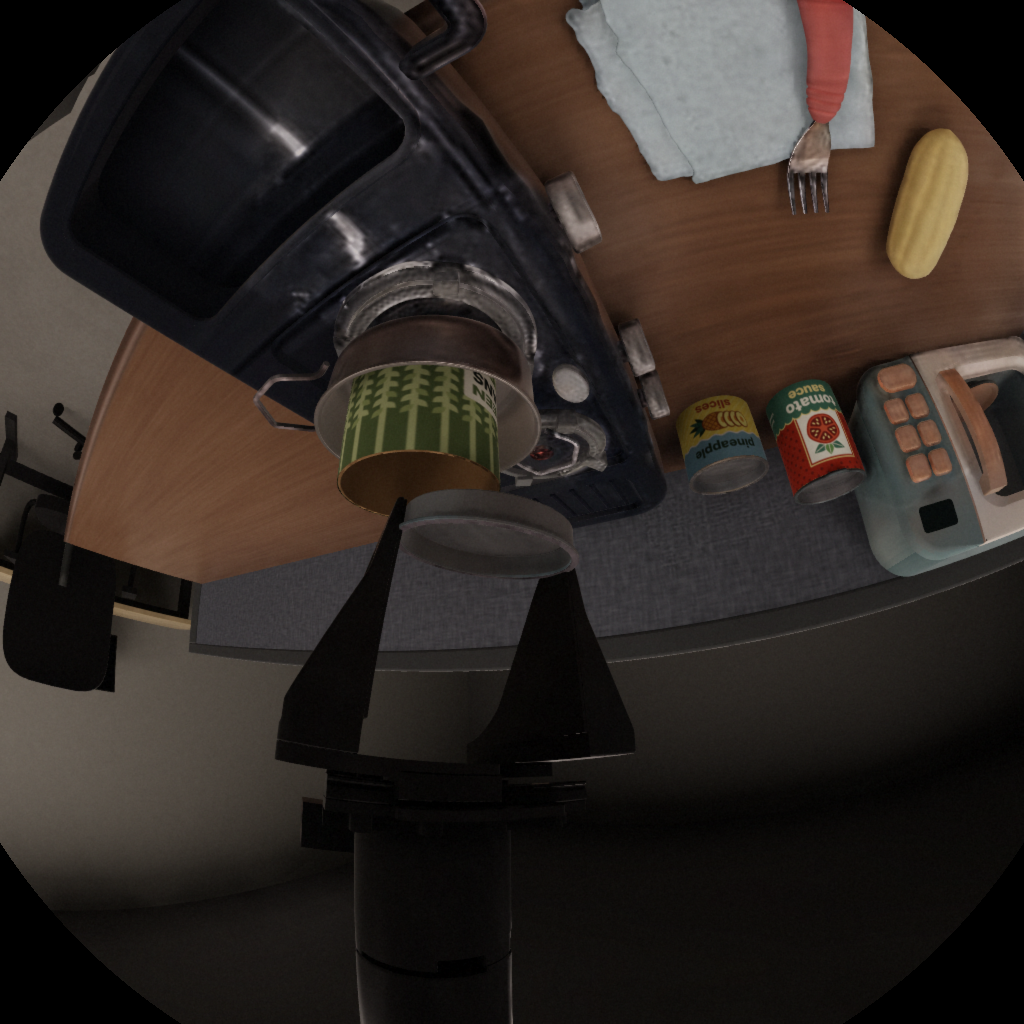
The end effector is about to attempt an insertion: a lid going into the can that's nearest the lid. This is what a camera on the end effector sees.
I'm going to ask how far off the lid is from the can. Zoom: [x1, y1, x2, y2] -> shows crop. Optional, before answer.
[220, 110, 780, 670]
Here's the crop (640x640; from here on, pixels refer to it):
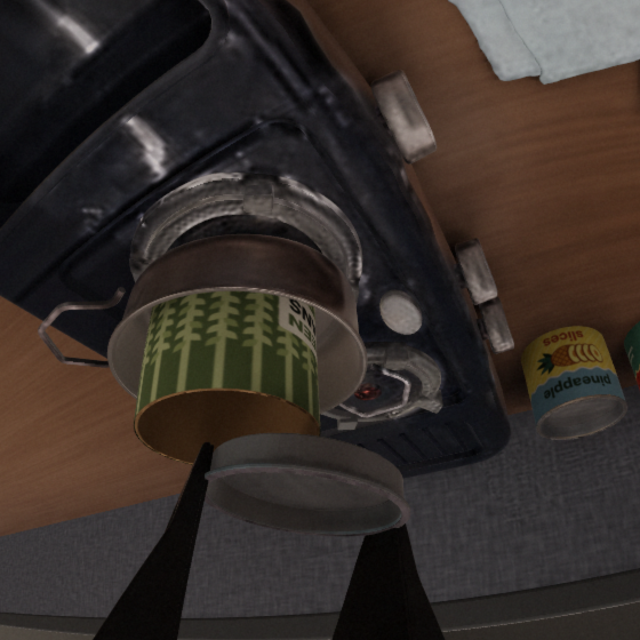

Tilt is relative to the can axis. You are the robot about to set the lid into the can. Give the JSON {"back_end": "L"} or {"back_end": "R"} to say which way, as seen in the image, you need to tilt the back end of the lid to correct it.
{"back_end": "R"}

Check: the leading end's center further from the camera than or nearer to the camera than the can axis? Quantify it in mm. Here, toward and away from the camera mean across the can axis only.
Nearer, 9.9 mm

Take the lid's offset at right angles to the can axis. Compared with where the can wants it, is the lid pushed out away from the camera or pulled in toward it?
Pulled in
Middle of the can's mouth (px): x=226, y=435
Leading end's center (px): x=306, y=475
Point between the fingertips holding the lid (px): x=304, y=480
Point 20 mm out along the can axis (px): x=224, y=492
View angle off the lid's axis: 69.6°
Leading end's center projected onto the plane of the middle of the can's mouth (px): x=305, y=423
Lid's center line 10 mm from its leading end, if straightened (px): x=307, y=506
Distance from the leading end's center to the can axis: 27.6 mm
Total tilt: 8.7°
